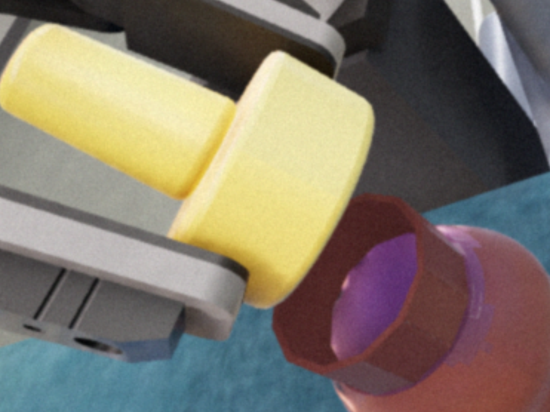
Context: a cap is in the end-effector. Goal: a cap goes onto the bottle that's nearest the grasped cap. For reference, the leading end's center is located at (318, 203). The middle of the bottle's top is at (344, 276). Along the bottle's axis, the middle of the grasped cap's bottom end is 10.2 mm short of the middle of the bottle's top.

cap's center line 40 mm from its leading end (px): (80, 90)
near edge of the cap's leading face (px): (341, 223)
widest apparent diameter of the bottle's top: 196 px
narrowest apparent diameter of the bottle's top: 129 px
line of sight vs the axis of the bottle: 48°
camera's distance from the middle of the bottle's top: 11.2 cm
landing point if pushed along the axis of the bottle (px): (353, 228)
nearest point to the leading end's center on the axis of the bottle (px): (306, 253)
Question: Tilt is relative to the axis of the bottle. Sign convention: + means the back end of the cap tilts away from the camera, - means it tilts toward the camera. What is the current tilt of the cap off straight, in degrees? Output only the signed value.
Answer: +24
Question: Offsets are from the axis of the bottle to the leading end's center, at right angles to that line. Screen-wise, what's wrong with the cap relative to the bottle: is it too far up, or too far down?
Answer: It's too far up on the screen.
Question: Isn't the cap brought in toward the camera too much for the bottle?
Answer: No
